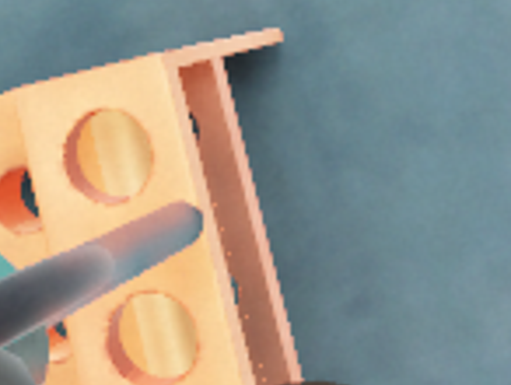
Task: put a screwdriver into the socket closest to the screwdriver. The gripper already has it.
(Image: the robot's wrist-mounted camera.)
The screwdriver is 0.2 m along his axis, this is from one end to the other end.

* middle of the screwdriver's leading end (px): [196, 215]
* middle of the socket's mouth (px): [107, 156]
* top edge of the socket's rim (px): [107, 110]
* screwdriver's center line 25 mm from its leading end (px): [149, 240]
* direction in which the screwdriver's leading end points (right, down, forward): [0.26, 0.11, 0.96]
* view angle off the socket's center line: 15 degrees
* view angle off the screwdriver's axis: 14 degrees
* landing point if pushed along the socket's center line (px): [210, 207]
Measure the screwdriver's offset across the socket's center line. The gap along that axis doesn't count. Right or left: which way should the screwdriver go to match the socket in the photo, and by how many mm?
Left, 14.3 mm
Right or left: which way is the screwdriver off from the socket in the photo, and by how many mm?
Right, 14.3 mm
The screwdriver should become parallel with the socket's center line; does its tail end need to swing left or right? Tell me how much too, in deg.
1 degree right
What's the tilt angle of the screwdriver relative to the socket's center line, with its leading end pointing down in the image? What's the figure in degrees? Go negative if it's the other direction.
1
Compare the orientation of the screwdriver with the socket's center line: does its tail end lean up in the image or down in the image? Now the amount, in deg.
1 degree up
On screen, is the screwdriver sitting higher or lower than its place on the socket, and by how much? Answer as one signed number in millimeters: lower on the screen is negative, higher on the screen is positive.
-6.4 mm
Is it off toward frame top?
No
